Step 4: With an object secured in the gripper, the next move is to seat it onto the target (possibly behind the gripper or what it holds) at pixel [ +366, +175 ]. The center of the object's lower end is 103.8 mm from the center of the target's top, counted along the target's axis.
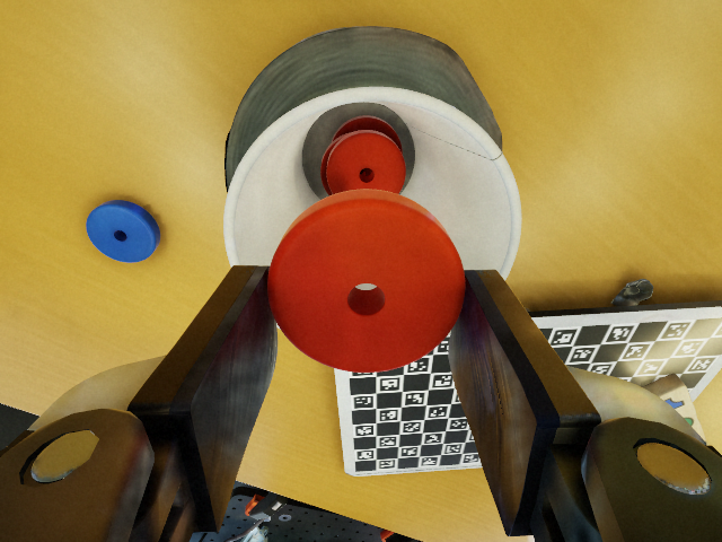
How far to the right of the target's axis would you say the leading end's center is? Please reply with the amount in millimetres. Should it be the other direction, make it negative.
-5.2
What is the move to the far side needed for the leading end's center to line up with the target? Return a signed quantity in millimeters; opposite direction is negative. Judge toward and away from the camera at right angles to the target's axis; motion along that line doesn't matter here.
12.1
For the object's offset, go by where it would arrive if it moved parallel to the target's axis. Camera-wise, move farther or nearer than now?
Farther
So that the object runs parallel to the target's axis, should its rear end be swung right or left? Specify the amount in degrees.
right, 2 degrees
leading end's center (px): [365, 275]
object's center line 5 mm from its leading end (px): [366, 287]
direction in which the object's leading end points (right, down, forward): [0.00, -0.45, 0.89]
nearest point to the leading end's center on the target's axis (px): [397, 316]
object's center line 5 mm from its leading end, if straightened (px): [367, 288]
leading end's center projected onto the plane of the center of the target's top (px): [350, 151]
